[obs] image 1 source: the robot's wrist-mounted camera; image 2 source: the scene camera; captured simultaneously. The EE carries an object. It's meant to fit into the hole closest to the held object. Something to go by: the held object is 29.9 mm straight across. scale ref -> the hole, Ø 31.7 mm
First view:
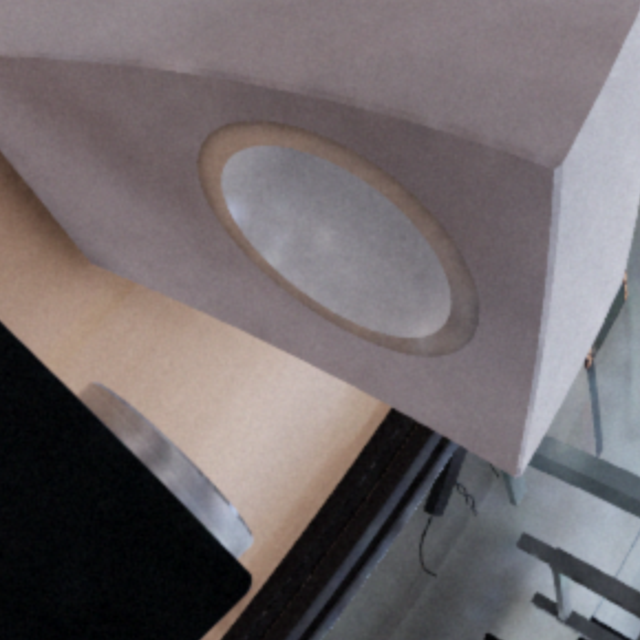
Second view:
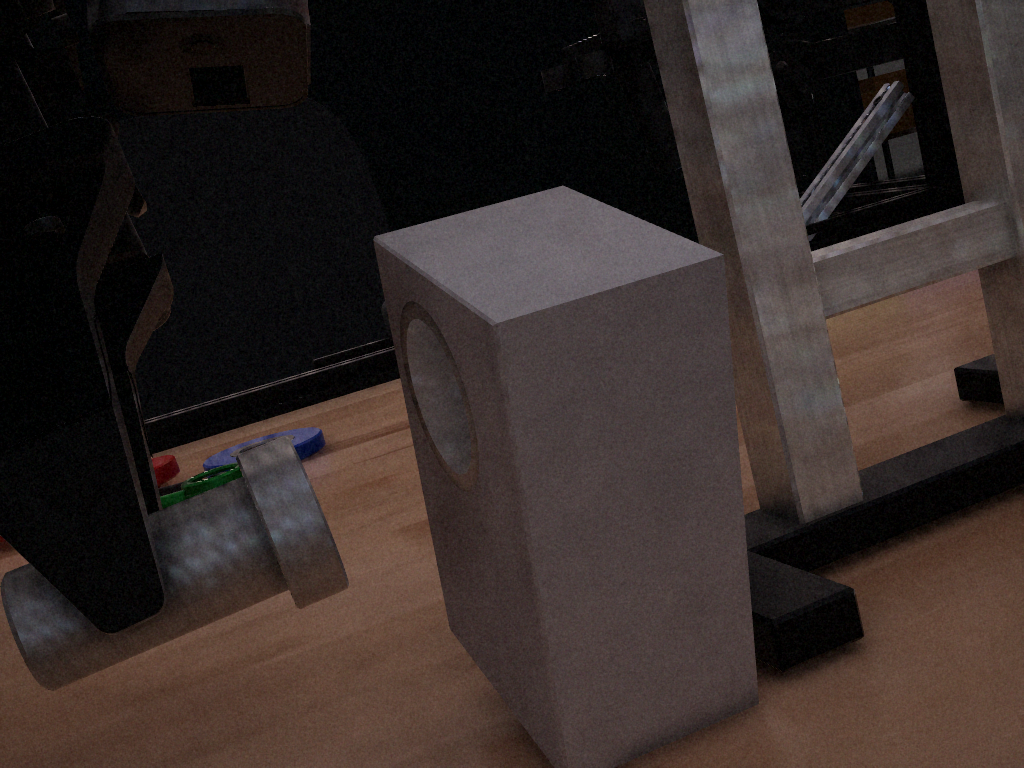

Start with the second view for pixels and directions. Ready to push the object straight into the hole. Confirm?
No. Tilt the object's back end 4° up in the image and 6° toward the camera, pivoting on its leading end. Shift the object 13.4 mm up in the image and 8.3 mm away from the camera. Then slide it straight in.

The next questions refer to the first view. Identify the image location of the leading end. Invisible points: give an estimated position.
(172,461)

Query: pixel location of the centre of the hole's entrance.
(331,247)

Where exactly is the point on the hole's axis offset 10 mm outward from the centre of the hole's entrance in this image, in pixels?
(286,308)

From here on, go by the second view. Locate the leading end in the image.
(318,511)

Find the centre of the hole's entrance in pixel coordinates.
(437,397)

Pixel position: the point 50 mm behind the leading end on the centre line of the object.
(47,624)

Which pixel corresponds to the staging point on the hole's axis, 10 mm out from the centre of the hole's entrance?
(390,412)

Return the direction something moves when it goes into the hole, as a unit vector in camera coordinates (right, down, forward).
[0.90, -0.29, 0.32]

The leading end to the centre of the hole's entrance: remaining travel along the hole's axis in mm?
30.3 mm

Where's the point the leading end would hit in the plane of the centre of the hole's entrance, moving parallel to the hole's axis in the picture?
(470,459)

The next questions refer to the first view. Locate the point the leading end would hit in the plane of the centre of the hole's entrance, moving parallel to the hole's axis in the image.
(300,290)
